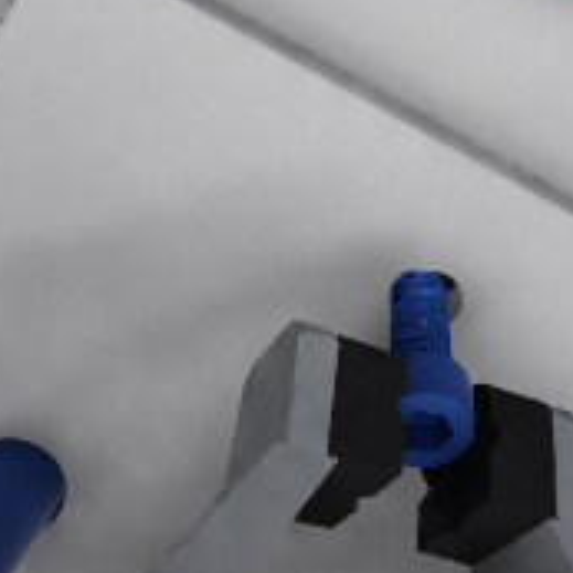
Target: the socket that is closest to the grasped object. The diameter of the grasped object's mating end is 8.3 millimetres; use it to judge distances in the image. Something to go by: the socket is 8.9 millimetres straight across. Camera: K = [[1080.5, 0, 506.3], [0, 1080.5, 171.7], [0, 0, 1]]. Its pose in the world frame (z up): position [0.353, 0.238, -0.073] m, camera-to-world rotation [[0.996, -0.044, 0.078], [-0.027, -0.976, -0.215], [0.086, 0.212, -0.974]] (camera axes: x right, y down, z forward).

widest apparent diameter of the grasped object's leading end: 57 px
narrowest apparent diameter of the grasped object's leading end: 45 px
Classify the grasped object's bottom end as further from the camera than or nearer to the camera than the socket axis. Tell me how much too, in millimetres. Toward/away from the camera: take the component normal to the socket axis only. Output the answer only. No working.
5.3 mm nearer
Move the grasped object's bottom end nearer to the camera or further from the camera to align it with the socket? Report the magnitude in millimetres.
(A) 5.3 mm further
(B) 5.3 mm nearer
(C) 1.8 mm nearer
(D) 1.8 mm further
A
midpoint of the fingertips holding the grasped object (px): (417, 378)
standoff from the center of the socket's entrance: 10.7 mm
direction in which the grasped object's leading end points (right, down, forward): [-0.09, -0.53, 0.84]
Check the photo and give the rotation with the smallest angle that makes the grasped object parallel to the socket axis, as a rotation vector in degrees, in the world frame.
[-20, 0, 0]
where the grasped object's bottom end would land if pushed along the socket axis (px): (417, 268)
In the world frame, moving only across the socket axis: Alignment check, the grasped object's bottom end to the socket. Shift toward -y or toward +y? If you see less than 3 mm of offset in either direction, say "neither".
-y
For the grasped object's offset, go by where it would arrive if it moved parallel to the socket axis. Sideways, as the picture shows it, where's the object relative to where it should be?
Too far left
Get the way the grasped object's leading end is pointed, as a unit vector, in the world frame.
[0.00, 0.34, -0.94]
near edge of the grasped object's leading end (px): (416, 267)
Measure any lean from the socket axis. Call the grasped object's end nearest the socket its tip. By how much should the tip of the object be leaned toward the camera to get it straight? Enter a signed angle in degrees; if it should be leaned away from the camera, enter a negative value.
-20°
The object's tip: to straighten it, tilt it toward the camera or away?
Away, by 20°.
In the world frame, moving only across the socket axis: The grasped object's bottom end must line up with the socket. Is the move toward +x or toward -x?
+x
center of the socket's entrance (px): (434, 299)
